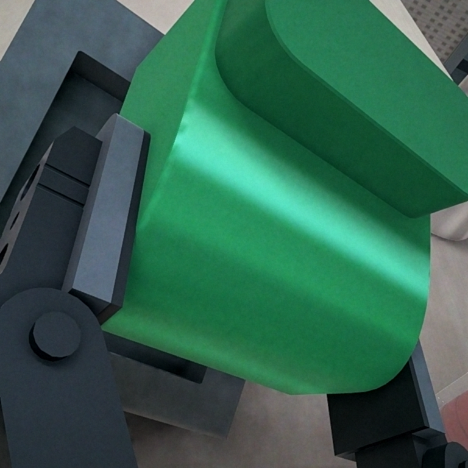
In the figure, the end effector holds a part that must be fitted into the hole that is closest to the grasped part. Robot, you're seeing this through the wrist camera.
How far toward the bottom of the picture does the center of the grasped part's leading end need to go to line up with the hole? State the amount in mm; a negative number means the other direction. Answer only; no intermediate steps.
-5
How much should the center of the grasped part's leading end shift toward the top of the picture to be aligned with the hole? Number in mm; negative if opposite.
+5
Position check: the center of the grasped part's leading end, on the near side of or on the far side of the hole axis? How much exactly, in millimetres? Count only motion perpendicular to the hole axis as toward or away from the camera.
Far side, 12 mm
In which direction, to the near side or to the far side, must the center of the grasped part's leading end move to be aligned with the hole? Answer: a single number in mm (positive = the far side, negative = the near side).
-12
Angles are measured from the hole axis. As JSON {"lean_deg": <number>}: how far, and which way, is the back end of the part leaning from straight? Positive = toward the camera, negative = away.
{"lean_deg": -8}
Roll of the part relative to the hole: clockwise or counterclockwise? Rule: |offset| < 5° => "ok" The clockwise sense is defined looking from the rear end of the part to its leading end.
ok
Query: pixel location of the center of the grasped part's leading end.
[214, 232]
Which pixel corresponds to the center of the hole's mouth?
[143, 225]
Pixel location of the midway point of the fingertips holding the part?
[251, 238]
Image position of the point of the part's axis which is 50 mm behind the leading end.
[385, 149]
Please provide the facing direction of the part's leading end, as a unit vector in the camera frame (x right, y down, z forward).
[-0.60, 0.27, 0.75]
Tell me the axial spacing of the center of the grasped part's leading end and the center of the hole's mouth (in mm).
14 mm
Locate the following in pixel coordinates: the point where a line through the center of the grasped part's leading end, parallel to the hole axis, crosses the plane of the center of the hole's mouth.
[187, 235]
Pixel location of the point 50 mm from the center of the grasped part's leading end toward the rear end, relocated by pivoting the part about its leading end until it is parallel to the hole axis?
[373, 211]
